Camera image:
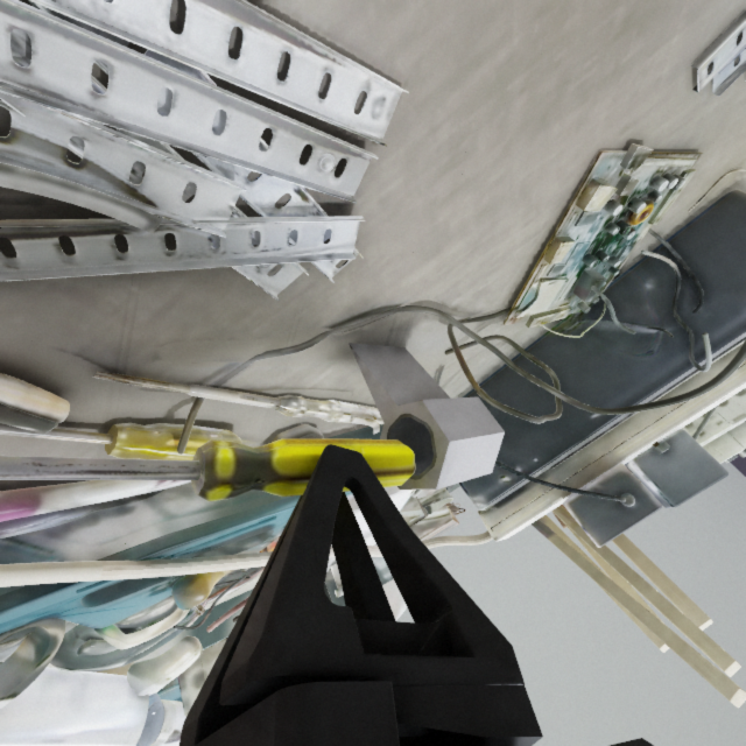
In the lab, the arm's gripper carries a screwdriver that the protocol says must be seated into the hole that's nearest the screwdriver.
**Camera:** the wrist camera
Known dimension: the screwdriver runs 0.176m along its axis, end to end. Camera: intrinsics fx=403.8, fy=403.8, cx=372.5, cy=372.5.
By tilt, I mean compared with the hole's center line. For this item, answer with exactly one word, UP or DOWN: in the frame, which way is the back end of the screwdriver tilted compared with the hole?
UP
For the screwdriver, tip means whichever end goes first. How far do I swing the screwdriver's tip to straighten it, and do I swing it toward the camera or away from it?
4°, away from the camera
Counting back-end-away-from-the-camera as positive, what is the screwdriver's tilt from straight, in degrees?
4 degrees
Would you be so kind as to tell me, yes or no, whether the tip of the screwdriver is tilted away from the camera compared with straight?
No
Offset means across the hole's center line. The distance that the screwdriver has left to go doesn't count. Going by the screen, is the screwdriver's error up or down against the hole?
The error is down on the screen.
